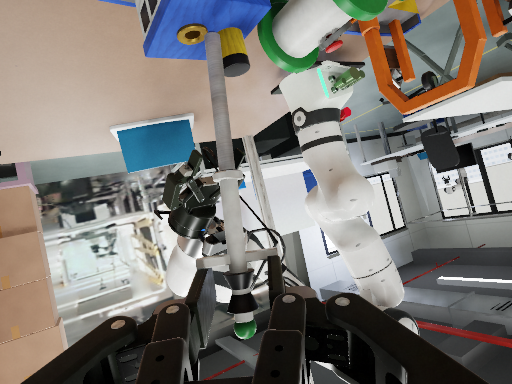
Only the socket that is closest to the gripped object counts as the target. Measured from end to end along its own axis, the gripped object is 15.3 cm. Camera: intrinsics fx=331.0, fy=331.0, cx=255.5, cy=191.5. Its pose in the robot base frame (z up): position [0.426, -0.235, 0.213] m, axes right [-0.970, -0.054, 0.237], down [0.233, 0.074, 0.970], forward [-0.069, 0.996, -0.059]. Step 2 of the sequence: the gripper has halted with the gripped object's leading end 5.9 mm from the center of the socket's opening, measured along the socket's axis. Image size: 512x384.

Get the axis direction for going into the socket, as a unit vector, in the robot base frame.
[0.00, 0.00, -1.00]
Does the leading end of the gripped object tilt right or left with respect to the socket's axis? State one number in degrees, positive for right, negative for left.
7
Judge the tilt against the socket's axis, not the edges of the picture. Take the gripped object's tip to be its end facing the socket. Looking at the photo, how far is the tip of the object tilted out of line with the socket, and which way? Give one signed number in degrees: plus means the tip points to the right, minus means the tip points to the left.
7°
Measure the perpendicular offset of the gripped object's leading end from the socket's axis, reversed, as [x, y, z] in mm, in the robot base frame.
[9.7, 9.8, 0.0]
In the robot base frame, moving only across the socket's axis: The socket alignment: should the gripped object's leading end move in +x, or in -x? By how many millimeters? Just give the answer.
+x, 10 mm
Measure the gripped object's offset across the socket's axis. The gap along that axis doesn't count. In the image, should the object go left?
Yes
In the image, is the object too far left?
No
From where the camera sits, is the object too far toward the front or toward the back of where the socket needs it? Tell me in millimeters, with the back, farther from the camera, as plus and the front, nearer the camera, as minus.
-10 mm
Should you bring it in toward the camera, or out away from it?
Out away from it
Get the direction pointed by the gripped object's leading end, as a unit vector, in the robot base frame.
[-0.12, 0.00, -0.99]
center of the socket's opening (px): (193, 36)
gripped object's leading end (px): (211, 33)
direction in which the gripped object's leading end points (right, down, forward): [-0.12, -0.99, 0.06]
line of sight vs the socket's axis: 60°
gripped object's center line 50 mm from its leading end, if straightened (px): (234, 126)
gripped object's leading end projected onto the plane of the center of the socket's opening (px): (208, 22)
